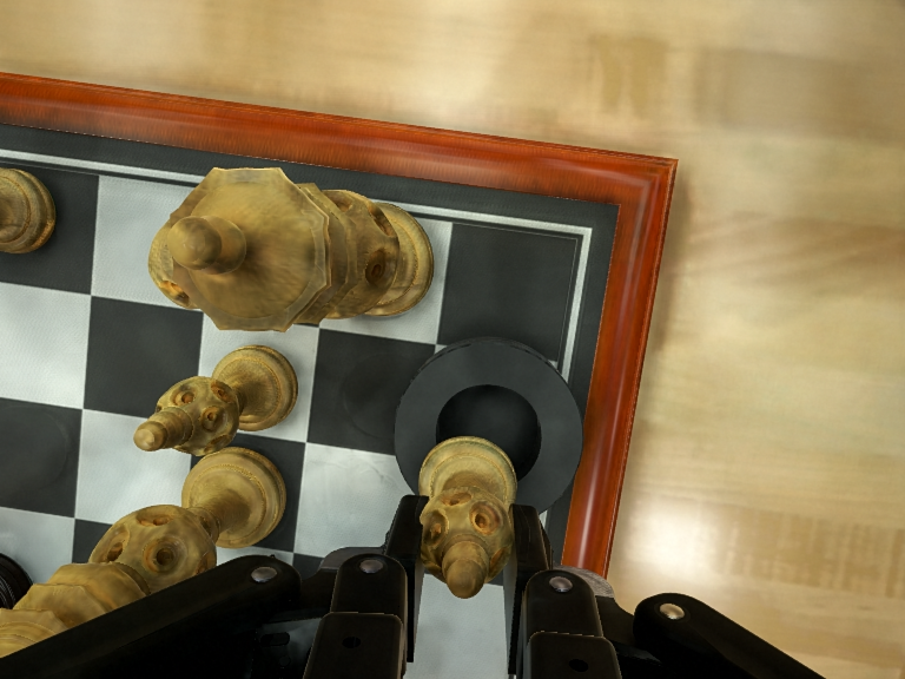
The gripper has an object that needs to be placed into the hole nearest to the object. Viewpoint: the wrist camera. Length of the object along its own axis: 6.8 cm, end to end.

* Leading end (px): (467, 482)
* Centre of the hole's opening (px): (487, 437)
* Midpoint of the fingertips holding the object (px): (466, 538)
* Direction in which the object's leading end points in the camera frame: [0.03, -0.05, 1.00]
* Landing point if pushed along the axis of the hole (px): (468, 474)
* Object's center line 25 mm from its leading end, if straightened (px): (464, 514)

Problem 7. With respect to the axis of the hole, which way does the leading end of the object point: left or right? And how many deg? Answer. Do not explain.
1 degree left

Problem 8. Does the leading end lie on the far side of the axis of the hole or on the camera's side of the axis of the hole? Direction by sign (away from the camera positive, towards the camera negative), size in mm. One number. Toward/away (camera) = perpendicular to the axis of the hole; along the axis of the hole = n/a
12

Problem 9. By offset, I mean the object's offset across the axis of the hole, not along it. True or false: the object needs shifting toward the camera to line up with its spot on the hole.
True

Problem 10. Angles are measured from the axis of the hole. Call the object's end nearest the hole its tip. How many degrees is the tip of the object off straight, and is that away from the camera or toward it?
3°, away from the camera
